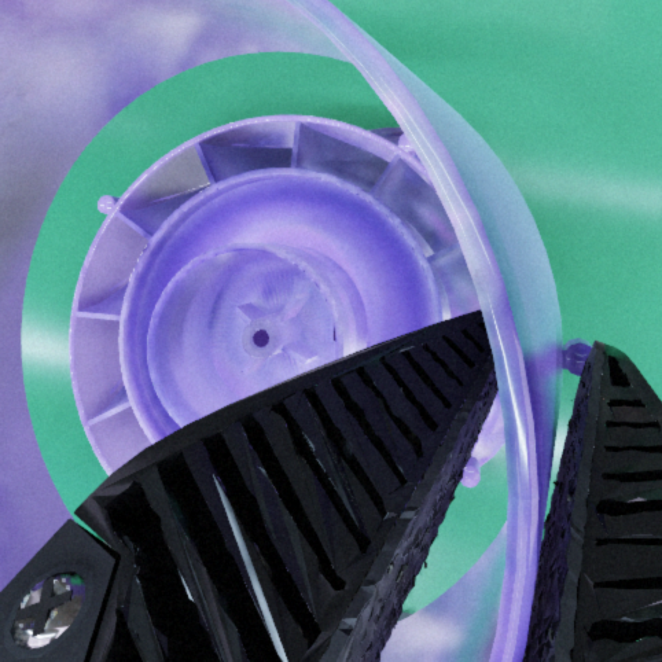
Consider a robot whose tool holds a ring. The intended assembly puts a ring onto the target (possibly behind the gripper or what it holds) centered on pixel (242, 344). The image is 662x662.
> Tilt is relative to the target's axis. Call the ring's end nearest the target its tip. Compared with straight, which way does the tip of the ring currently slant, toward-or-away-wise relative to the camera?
Toward the camera

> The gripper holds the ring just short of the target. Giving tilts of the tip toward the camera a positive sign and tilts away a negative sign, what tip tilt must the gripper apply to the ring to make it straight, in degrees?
-7°

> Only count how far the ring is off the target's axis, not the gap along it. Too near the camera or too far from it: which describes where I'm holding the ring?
Too near the camera.

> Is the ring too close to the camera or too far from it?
Too close
